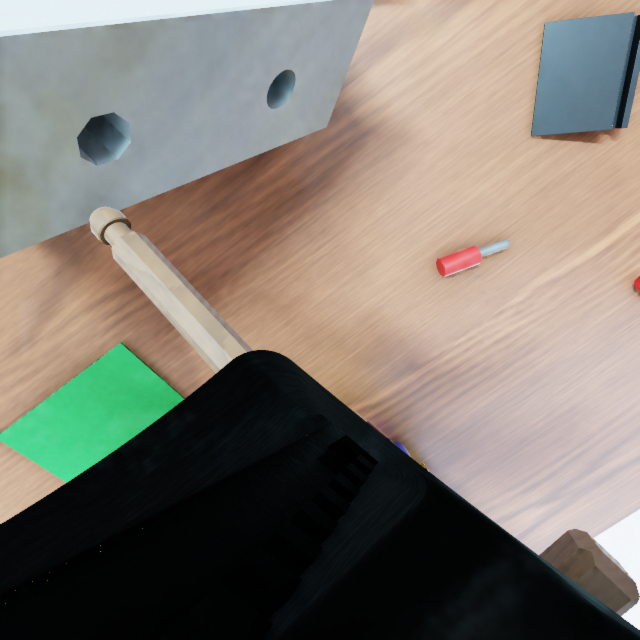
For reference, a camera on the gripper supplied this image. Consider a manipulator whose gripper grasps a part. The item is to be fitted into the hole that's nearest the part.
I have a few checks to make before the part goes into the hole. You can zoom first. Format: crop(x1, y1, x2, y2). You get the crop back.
crop(0, 50, 280, 330)
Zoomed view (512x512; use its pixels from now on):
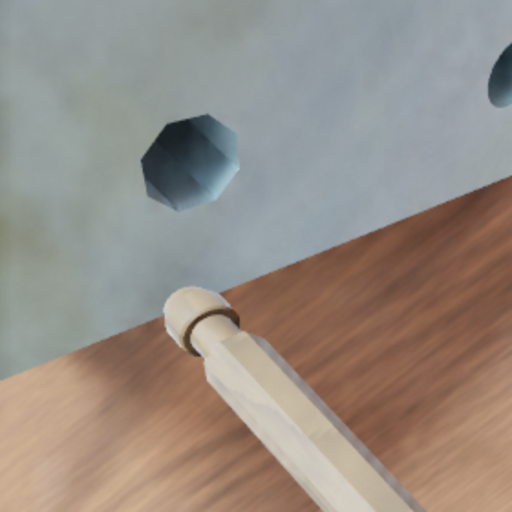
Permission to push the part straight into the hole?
No. Tilt the part's rear end 6° away from the viewer, pivoting on its leading end. Move the part 13.8 mm to the right and 2.2 mm away from the viewer. Then guide it straight in.
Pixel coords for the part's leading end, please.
(185, 304)
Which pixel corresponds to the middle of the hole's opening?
(192, 164)
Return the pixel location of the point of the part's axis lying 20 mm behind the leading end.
(276, 403)
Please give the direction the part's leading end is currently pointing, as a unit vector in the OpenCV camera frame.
[-0.69, -0.68, 0.25]
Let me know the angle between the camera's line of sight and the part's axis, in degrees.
47
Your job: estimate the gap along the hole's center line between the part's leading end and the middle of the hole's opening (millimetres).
17.1
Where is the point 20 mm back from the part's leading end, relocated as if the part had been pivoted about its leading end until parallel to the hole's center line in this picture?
(286, 407)
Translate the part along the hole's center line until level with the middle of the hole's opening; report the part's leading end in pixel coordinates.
(104, 221)
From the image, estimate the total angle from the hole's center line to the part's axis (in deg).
6
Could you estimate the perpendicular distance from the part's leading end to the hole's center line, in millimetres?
14.0
